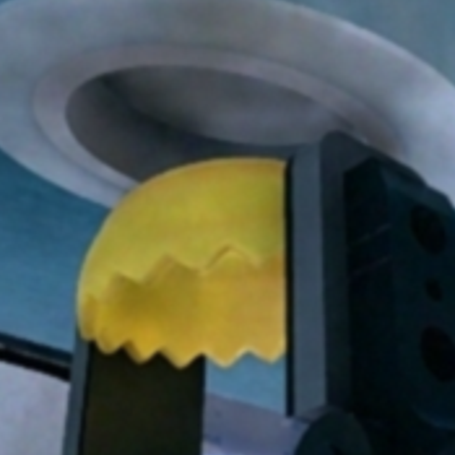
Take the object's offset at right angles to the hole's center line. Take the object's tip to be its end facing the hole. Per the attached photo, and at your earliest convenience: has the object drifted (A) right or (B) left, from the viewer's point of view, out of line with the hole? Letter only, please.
A
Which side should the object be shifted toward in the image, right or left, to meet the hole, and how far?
Left, 3.0 mm
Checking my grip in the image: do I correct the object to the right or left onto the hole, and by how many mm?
Left, 3.0 mm
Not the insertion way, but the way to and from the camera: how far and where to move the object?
5.6 mm closer to the camera
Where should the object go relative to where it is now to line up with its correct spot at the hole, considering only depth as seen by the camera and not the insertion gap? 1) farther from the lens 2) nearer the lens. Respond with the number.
2
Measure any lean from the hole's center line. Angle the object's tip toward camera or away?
toward
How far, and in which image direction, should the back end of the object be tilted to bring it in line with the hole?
14° to the left
